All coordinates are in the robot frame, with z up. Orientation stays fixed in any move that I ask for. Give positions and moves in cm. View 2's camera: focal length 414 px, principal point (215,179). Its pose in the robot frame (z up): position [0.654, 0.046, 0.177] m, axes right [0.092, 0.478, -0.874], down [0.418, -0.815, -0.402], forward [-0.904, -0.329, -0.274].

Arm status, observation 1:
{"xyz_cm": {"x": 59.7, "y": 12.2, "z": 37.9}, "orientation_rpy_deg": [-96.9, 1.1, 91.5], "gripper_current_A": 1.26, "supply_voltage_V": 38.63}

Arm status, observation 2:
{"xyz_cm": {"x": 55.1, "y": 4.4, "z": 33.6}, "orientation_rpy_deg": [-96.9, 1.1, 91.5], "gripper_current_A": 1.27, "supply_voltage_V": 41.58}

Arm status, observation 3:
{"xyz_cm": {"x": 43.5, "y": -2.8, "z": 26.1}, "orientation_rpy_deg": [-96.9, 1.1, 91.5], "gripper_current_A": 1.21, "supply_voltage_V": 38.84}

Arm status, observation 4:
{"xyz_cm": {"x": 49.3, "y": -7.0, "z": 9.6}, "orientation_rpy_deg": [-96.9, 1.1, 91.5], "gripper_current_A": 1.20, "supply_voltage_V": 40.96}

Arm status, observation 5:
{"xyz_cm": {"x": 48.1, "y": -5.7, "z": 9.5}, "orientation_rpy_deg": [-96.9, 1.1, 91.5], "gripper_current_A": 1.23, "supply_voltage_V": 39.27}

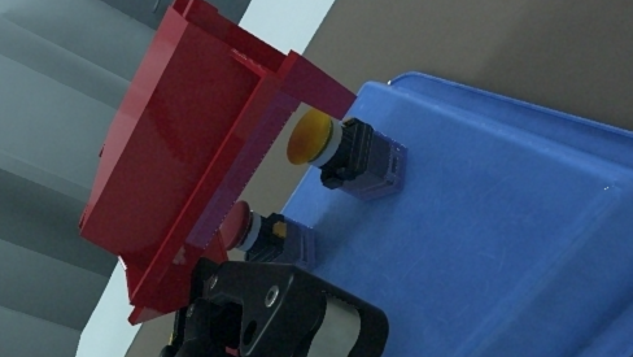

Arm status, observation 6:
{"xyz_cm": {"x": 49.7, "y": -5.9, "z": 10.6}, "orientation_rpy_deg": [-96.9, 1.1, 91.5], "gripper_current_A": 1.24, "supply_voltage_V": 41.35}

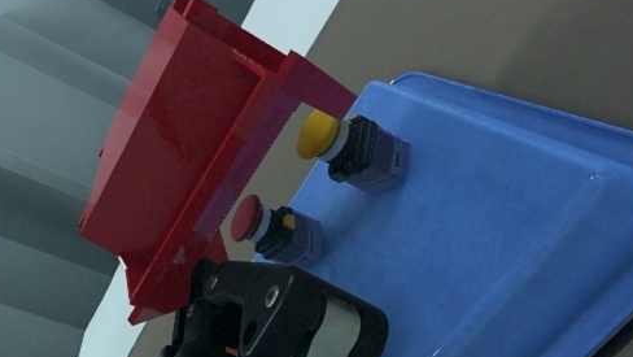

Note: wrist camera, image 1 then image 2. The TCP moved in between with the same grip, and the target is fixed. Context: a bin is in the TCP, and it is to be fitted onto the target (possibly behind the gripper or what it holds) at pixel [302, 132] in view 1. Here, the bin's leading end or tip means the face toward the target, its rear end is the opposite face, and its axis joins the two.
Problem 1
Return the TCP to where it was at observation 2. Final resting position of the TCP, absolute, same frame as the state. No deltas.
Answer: {"x": 55.1, "y": 4.4, "z": 33.6}
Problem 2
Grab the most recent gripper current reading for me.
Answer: 1.24 A
